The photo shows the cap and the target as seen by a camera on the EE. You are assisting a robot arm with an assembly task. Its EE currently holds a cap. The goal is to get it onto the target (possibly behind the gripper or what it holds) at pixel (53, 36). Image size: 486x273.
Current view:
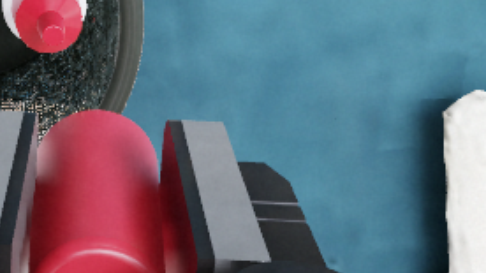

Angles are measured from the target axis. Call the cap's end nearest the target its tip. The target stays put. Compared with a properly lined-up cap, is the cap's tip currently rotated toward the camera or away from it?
The tip is rotated 3.8° away from the camera.
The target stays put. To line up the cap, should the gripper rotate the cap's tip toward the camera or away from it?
Rotate the tip 3.8° toward the camera.
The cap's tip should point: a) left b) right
a
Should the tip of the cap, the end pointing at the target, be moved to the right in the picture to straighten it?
No
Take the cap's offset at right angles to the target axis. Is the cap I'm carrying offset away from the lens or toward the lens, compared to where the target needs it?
It's offset away from the lens.
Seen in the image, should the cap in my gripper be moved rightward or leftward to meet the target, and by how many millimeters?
Leftward, 3 mm
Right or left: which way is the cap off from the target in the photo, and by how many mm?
Right, 3 mm
